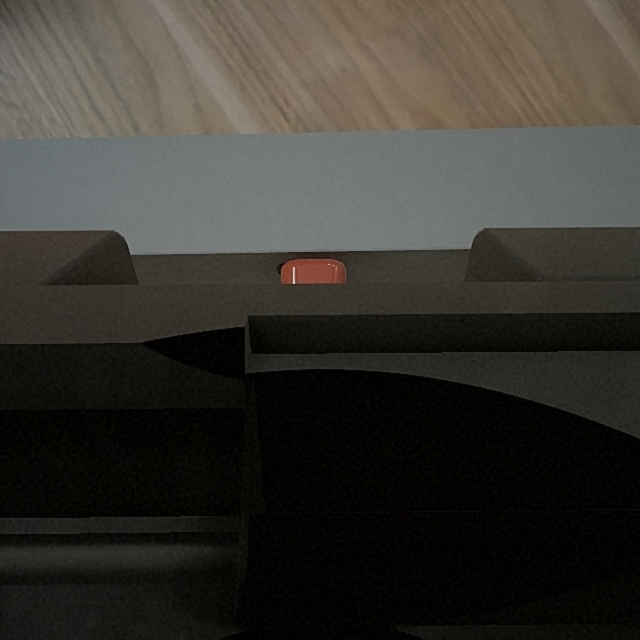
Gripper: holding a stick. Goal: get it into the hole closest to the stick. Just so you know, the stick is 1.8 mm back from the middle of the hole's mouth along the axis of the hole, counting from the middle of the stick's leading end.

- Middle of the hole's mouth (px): (308,269)
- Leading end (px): (313,262)
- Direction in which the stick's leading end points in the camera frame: [-0.01, -0.96, 0.26]
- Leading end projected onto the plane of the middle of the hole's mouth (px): (313,257)
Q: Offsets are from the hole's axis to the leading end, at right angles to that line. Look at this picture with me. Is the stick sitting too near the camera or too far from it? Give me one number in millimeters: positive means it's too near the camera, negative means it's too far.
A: +11.2 mm
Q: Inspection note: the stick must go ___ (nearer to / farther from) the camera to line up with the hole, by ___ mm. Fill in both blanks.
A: Farther from, 11.2 mm
